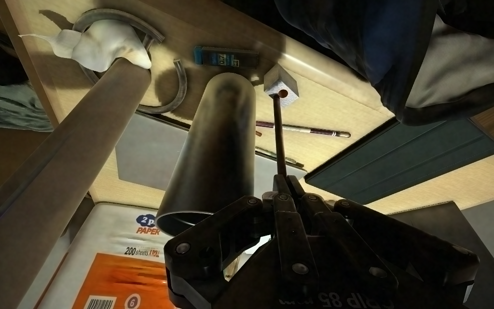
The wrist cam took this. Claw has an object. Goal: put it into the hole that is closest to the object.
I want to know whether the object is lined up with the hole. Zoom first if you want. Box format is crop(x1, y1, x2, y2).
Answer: crop(230, 50, 330, 150)
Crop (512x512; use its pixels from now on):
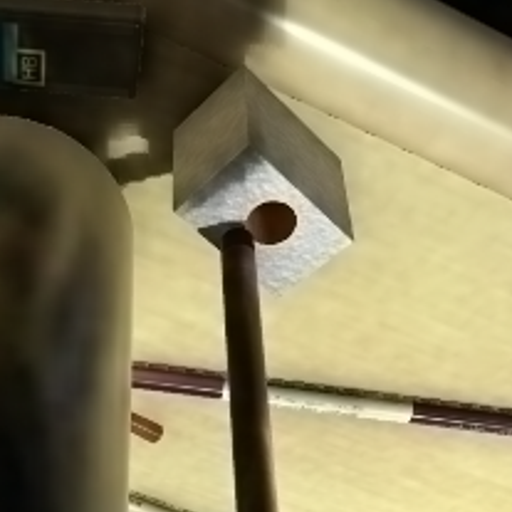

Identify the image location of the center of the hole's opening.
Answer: (271, 223)

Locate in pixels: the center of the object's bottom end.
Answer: (236, 238)

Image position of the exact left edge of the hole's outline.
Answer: (245, 226)

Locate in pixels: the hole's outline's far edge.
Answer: (272, 244)

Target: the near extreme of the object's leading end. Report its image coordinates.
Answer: (235, 224)

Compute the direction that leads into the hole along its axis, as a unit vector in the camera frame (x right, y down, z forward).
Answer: [0.07, -0.77, 0.63]

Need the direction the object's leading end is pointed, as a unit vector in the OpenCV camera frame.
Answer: [0.04, -0.82, 0.57]

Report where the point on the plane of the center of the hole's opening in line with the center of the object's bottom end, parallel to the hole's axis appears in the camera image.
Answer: (236, 233)

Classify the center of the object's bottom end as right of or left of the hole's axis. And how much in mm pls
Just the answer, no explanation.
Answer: 8 mm left

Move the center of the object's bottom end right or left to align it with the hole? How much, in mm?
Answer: 8 mm right

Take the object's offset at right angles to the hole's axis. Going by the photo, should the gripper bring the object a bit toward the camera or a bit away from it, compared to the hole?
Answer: A bit toward the camera, 2 mm.

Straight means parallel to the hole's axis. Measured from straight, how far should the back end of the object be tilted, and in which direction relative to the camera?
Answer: 4.5°, toward the camera

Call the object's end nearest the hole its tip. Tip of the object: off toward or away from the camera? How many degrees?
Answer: Toward, 4.5°

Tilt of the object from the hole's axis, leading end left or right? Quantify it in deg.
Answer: 0.9° left
